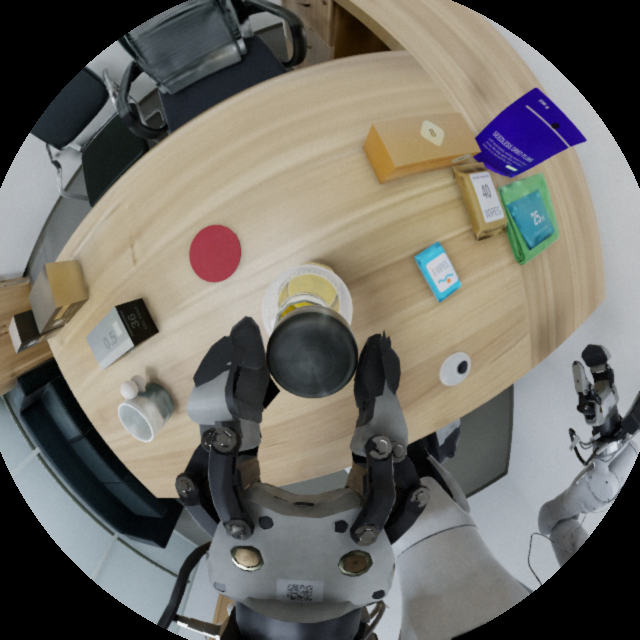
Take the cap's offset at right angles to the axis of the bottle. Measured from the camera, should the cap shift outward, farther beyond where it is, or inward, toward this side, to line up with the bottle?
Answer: Inward

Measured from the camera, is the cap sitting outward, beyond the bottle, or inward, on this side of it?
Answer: Outward

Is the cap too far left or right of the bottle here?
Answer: right
